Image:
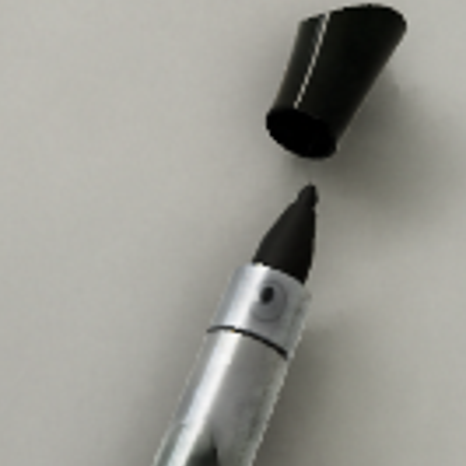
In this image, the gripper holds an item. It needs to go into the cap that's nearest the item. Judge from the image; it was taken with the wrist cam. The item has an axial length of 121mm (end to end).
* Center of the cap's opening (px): (300, 133)
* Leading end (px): (312, 184)
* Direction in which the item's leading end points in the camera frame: [0.35, -0.88, 0.33]
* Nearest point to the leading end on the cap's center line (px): (278, 174)
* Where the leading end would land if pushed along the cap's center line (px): (334, 143)
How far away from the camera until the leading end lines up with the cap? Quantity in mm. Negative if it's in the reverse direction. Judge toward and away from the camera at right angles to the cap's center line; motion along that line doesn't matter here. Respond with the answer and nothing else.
2
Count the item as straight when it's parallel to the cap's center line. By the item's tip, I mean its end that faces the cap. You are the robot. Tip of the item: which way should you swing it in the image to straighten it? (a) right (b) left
a
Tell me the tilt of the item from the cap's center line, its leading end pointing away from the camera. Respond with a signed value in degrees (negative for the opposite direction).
0
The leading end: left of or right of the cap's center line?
Right
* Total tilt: 5 degrees
